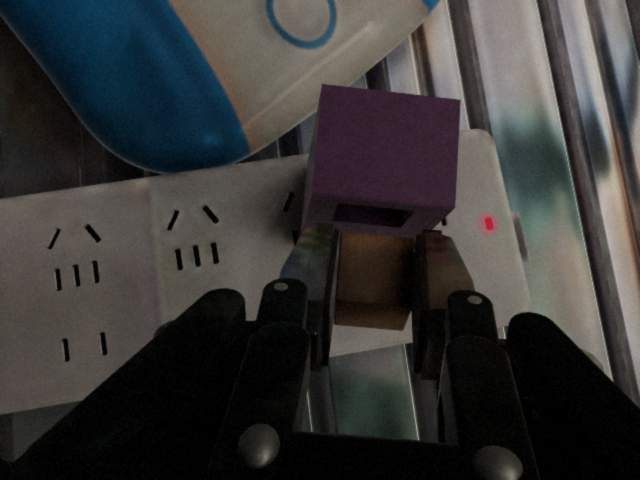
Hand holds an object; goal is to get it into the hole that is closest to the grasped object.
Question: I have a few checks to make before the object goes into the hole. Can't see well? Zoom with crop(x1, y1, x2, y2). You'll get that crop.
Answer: crop(300, 140, 470, 310)
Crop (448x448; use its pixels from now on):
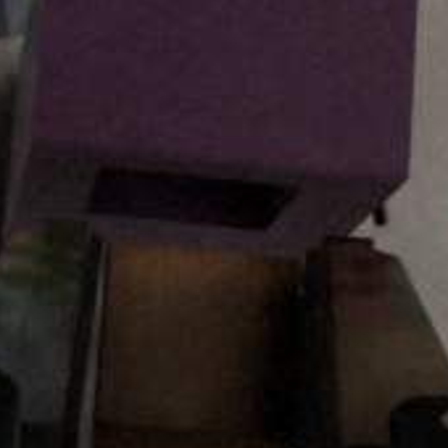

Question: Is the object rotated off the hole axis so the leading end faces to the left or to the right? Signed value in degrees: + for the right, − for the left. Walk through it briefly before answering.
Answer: Leading end at (198, 289)
10 mm back along its center line: (192, 377)
If it were straight, that would be at (191, 383)
The difference has a component of 0.9 px to the right
At about 9.74 px/mm, that's 0.9 / 9.74 = 0.1 mm
Its back end leans asin(0.1 / 10) = 1° that way, so its leading end points to the left
So: -1

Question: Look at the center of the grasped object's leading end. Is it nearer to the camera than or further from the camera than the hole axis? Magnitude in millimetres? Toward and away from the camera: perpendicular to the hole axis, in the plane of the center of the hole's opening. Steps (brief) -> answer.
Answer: Leading end at (198, 289), hole at (187, 200)
Gap along the axis ≈ 10.4 mm
Pushed straight in, it lands at (205, 193)
Its miss has a component of 8.3 px nearer to the camera
Scale that way ≈ 2.31 px/mm
Offset = 8.3 / 2.31 = 3.6 mm
So: 3.6 mm nearer

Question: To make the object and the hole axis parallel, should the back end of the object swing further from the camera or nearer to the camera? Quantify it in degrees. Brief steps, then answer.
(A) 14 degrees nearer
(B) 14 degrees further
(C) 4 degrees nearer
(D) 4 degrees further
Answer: If it were straight, the object would be seen about 79° from end-on
It's seen about 65° from end-on
Its back end leans 79 - 65 = 14° nearer to the camera, so its leading end points further from the camera
So: B

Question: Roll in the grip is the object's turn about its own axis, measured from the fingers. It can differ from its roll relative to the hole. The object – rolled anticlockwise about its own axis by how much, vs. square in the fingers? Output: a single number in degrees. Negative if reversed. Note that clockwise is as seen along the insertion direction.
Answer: -2

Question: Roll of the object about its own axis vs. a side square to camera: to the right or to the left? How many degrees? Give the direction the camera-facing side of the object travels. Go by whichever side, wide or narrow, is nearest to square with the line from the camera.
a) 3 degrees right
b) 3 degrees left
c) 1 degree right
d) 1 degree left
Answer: a
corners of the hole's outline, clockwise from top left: (100, 165), (302, 187), (265, 231), (81, 212)
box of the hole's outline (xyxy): [81, 165, 302, 231]
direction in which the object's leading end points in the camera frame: [0.09, -0.90, 0.43]
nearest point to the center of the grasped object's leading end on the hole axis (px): (179, 294)
